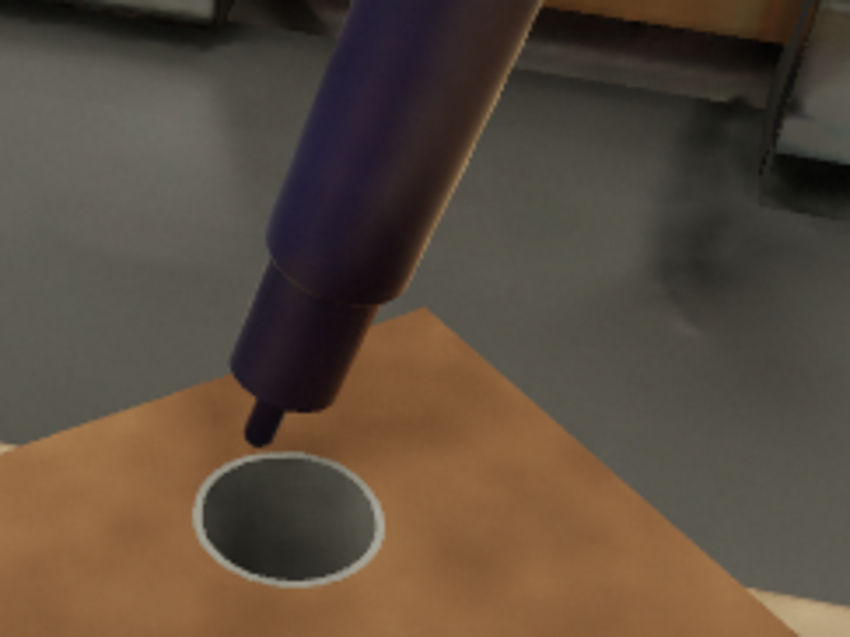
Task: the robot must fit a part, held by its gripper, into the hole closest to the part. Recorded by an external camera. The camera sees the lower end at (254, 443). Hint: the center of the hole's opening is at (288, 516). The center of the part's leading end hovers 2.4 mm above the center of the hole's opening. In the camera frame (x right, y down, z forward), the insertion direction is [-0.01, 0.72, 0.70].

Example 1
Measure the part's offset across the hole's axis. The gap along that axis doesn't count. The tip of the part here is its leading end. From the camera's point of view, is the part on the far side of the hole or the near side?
The far side
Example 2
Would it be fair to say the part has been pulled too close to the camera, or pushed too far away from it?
pushed
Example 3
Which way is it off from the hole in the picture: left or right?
Left
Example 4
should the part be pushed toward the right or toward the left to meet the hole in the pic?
toward the right
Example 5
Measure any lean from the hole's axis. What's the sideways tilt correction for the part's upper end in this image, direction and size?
Left, 15°
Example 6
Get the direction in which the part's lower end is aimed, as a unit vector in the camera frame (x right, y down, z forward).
[-0.27, 0.69, 0.67]
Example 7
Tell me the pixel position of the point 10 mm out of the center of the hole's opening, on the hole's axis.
(297, 421)
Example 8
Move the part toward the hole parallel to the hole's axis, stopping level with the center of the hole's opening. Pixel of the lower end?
(252, 466)
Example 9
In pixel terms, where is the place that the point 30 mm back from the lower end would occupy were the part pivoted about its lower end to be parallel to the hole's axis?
(278, 118)
